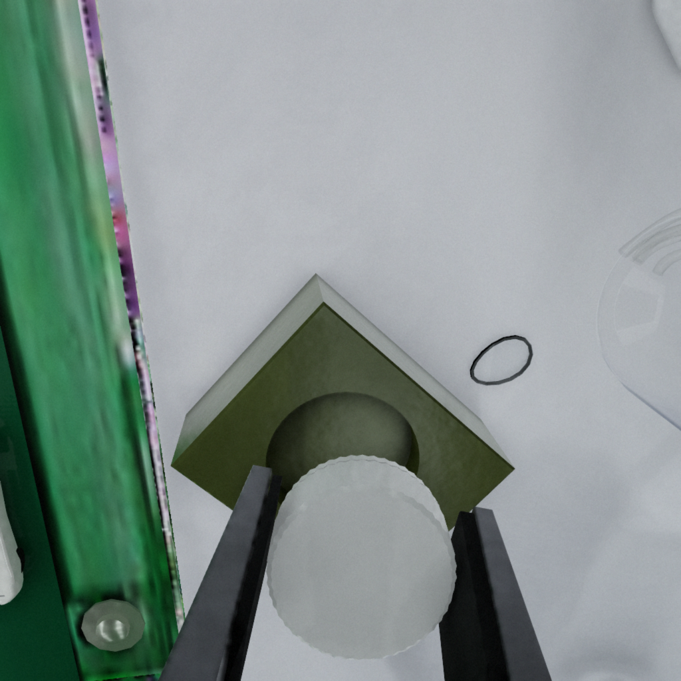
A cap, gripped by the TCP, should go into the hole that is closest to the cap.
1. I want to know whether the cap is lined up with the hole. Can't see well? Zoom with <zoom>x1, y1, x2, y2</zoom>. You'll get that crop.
<zoom>170, 351, 500, 681</zoom>
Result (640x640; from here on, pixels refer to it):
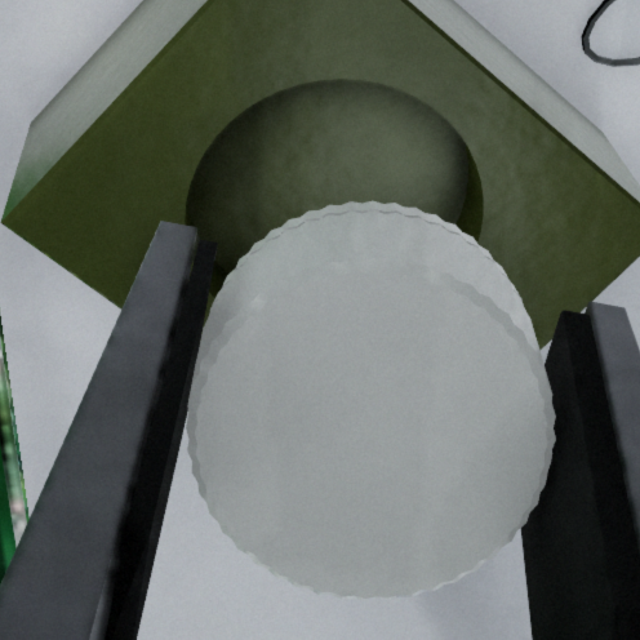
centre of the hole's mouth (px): (335, 217)
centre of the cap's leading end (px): (367, 357)
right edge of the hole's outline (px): (482, 187)
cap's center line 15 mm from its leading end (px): (370, 421)
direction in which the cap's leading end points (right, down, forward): [0.01, -0.16, 0.99]
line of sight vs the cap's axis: 26°
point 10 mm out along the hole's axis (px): (343, 254)
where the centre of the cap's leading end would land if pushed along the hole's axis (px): (338, 217)
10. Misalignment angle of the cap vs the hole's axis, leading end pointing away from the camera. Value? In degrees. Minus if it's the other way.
10
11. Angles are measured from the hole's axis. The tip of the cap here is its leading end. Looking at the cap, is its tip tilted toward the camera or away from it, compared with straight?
away
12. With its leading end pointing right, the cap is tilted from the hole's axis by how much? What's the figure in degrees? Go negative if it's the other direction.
4
